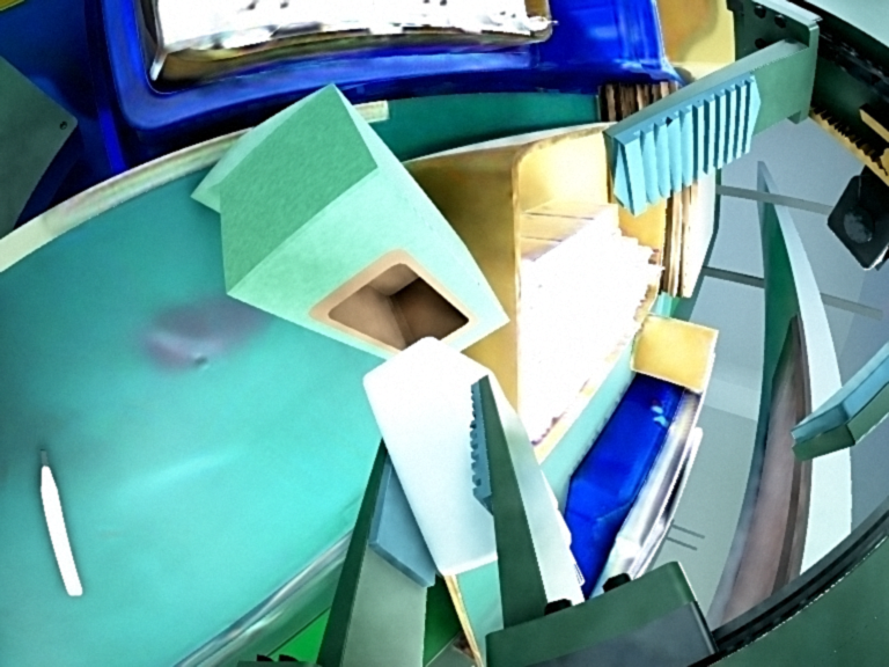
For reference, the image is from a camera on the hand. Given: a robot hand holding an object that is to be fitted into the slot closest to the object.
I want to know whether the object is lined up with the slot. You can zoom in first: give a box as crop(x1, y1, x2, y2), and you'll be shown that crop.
crop(250, 220, 520, 490)
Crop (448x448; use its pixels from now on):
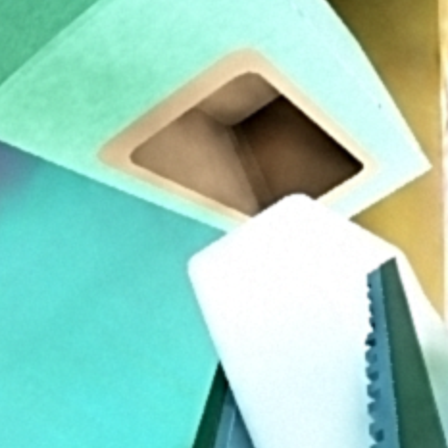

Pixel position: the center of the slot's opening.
(263, 163)

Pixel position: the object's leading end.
(306, 251)

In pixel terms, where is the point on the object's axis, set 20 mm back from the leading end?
(344, 335)

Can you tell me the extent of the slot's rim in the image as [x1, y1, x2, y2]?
[121, 66, 367, 226]

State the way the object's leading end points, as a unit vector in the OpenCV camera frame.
[-0.39, -0.82, 0.42]

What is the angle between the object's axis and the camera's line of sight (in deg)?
70

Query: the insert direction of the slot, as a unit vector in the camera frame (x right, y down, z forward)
[-0.40, -0.82, 0.41]

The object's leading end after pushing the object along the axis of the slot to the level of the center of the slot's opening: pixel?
(268, 167)

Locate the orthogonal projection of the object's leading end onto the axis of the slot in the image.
(301, 248)

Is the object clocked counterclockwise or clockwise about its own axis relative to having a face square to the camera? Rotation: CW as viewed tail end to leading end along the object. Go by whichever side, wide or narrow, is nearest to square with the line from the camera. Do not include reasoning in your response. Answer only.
counterclockwise

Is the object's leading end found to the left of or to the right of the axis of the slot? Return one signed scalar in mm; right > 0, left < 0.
1

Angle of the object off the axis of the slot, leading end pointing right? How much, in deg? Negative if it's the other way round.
0

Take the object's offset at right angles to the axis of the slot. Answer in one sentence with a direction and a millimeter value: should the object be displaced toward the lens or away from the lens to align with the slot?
It should be displaced 3 mm toward the lens.

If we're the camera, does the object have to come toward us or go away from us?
toward us
